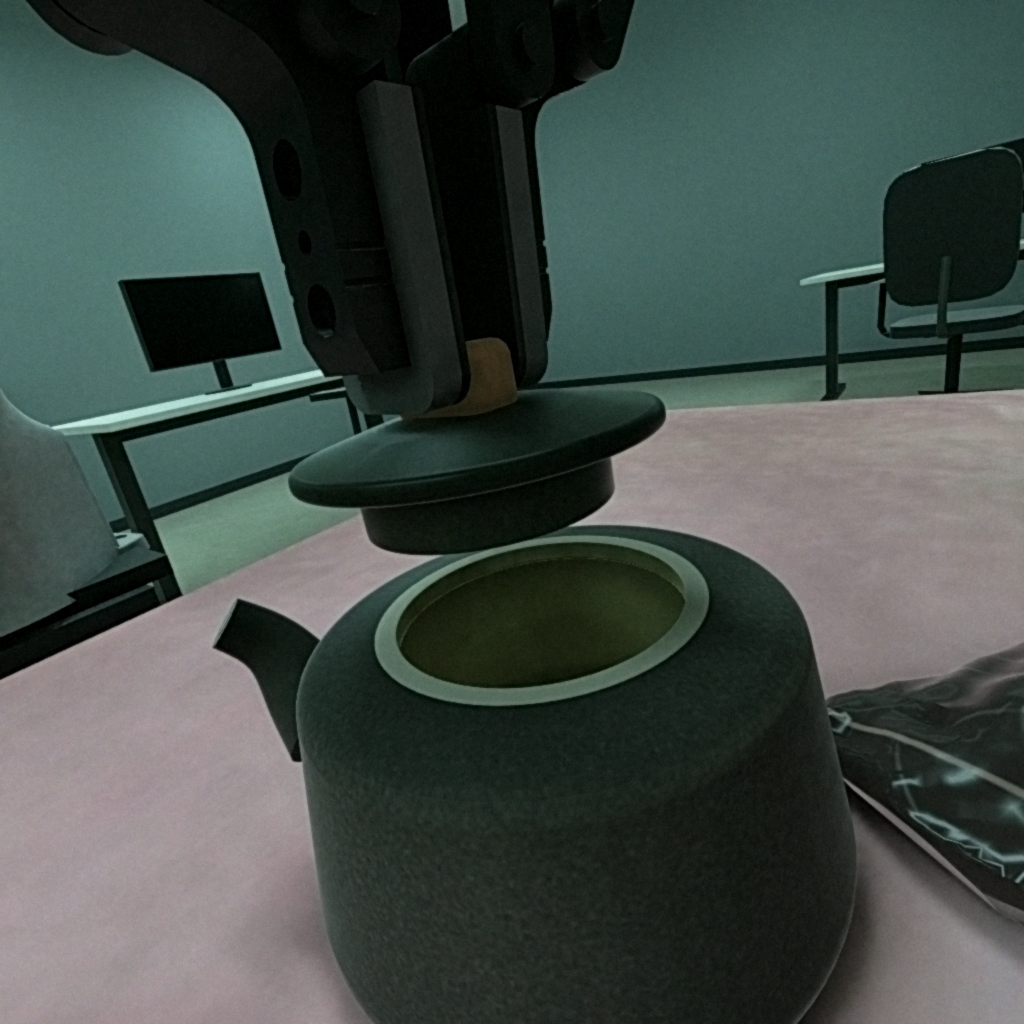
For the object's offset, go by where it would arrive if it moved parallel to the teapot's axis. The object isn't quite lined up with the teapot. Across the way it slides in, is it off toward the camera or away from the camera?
away
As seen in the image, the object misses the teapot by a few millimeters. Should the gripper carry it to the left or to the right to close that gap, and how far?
To the right, 5 mm
